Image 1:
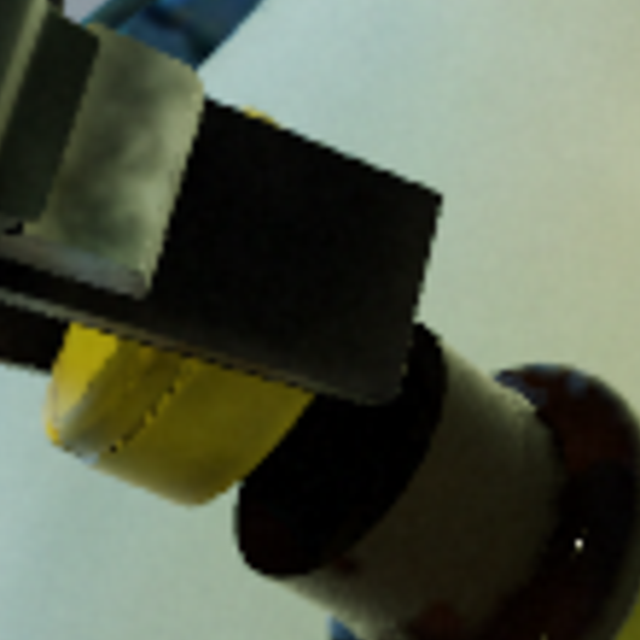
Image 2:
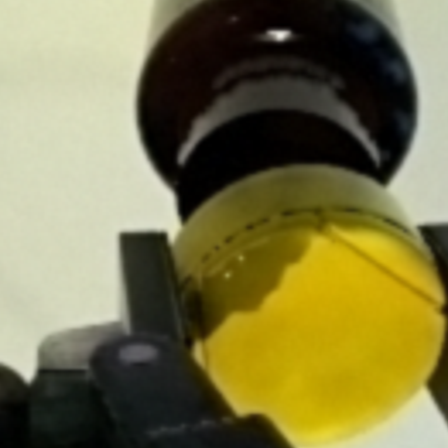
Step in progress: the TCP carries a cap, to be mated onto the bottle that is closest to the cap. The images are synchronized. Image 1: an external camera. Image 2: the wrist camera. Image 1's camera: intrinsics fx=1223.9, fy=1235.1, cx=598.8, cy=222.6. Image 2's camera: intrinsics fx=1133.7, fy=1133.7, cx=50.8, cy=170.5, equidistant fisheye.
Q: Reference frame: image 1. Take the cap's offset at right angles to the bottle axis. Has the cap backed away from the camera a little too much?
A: Yes
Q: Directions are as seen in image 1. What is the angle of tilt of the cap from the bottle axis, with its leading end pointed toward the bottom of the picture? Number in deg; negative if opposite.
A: -5
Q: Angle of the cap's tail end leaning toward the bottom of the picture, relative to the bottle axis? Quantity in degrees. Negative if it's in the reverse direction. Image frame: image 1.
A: 5
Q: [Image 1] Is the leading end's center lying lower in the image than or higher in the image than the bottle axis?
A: higher
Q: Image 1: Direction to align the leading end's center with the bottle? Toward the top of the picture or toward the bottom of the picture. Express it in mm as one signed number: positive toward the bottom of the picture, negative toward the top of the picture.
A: 5
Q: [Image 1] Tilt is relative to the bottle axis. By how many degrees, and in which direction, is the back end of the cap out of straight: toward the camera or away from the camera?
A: 9°, away from the camera
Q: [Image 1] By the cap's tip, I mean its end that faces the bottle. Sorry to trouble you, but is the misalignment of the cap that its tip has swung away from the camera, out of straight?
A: No
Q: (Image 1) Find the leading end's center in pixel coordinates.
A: x=274, y=339
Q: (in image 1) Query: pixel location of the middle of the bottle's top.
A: x=337, y=441
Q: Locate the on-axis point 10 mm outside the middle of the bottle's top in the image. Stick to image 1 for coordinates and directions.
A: x=271, y=396
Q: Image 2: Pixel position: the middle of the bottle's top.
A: x=279, y=199
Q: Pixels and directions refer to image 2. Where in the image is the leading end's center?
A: x=292, y=278
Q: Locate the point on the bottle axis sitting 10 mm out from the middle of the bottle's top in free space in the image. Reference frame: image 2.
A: x=279, y=238
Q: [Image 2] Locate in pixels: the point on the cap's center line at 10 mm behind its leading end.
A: x=305, y=320
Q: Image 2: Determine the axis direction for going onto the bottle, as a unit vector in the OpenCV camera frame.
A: [0.15, -0.55, 0.82]
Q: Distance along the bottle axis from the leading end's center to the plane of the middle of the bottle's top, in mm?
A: 12 mm
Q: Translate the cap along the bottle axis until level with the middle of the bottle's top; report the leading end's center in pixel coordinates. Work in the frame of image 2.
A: x=291, y=231
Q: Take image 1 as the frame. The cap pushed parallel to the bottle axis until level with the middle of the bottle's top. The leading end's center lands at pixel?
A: x=349, y=393
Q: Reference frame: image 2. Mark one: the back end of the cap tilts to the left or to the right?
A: right
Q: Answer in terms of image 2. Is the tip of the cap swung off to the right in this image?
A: No.
